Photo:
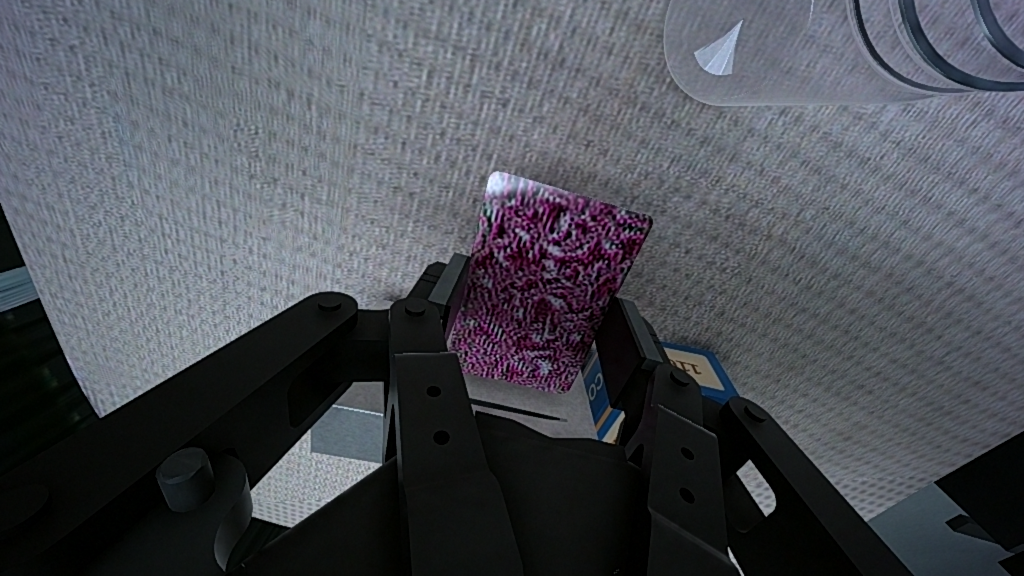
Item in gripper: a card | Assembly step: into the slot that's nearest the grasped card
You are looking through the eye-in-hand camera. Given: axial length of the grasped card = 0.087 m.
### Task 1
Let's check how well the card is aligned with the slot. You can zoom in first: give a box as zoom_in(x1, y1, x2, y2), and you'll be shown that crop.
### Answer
zoom_in(270, 60, 660, 450)
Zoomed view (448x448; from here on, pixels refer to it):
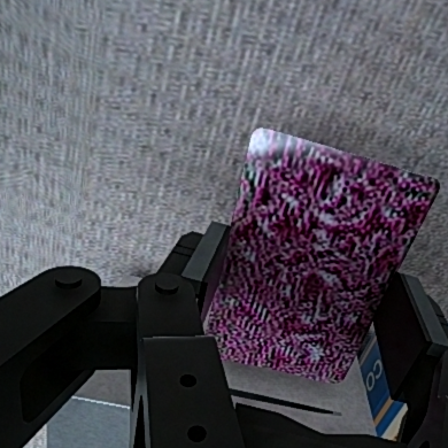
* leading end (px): (272, 370)
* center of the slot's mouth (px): (261, 397)
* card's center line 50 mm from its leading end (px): (311, 262)
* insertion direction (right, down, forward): [-0.28, 0.84, 0.47]
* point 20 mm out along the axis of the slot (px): (275, 360)
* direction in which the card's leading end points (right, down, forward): [-0.26, 0.84, 0.47]

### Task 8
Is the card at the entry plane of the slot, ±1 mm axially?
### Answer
no
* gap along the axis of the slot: 8 mm
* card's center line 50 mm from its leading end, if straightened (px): (313, 263)
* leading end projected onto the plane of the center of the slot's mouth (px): (267, 384)

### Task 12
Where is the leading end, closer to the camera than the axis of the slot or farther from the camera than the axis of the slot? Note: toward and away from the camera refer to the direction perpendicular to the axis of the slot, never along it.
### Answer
farther
